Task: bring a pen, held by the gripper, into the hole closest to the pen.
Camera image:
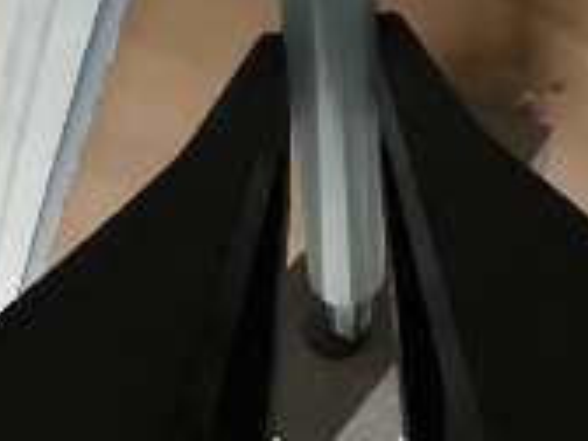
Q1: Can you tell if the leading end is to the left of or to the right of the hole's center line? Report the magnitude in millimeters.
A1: 2.4 mm right
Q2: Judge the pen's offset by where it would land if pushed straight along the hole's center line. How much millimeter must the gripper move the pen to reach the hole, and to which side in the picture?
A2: 2.4 mm to the left
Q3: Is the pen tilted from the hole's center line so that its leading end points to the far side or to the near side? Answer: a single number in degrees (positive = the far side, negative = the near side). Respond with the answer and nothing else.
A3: -1
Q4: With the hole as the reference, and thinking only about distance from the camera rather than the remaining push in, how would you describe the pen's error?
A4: Closer to the camera than the target
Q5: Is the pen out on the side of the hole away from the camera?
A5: No
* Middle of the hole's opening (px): (337, 330)
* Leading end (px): (350, 338)
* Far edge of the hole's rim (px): (336, 301)
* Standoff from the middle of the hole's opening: 4.7 mm
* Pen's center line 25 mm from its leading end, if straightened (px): (347, 275)
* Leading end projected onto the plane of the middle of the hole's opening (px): (350, 348)
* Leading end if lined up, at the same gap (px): (336, 319)
